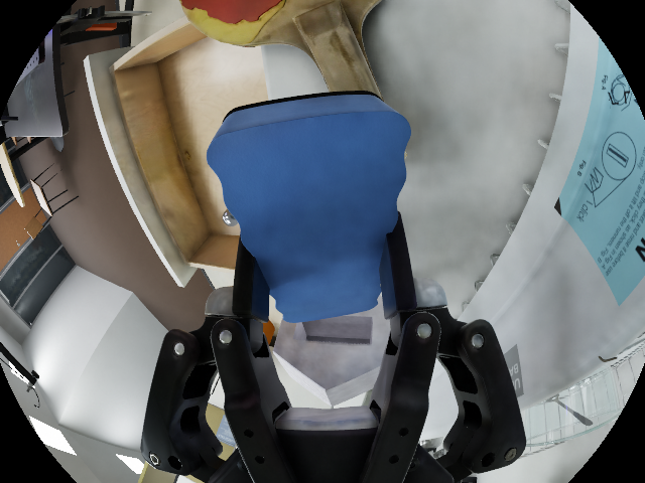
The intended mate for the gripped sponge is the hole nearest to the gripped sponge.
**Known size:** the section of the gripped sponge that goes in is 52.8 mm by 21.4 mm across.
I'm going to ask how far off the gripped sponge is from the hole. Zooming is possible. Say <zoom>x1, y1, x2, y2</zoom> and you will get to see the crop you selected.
<zoom>180, 20, 570, 410</zoom>
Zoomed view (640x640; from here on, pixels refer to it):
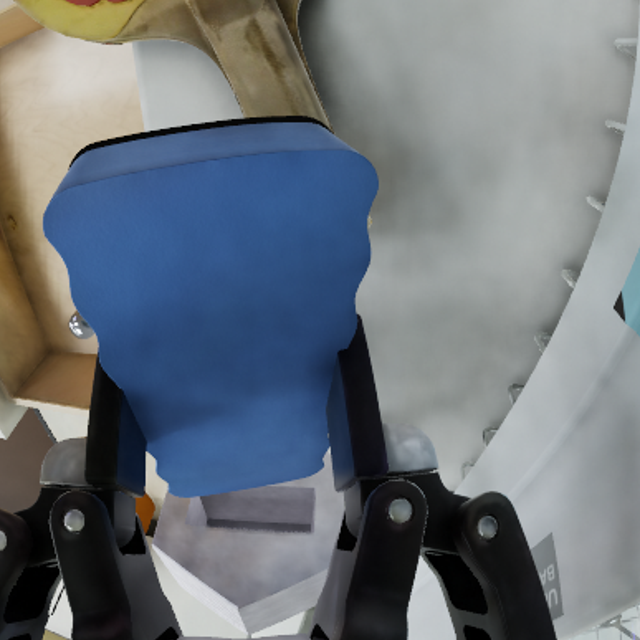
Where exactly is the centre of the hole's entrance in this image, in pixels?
(251, 507)
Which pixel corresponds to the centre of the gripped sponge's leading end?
(244, 462)
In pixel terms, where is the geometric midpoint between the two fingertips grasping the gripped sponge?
(231, 330)
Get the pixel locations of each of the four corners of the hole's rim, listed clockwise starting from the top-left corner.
(194, 481), (316, 487), (315, 533), (184, 524)
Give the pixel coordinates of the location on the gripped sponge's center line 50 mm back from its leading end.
(233, 369)
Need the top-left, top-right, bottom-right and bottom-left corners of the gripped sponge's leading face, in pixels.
(178, 446), (300, 425), (315, 476), (182, 499)
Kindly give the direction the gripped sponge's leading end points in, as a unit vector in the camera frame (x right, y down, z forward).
[0.08, 0.66, 0.75]
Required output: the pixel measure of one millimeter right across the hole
2.4
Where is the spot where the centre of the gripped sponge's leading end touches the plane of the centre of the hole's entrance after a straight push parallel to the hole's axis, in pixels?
(250, 507)
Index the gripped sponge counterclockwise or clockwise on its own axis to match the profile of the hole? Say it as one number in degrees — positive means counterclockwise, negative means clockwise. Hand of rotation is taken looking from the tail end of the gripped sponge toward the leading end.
-16
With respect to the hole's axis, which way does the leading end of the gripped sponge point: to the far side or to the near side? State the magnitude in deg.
far side, 9 degrees
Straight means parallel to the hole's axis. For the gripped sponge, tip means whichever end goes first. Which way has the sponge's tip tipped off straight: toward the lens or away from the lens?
Away from the lens, by 9°.
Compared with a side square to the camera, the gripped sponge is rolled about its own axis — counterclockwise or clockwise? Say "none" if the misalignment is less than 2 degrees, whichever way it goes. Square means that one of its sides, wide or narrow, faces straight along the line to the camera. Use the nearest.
counterclockwise
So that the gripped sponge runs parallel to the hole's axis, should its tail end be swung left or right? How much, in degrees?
left, 1 degree
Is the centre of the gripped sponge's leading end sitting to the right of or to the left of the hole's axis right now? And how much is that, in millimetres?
0 mm
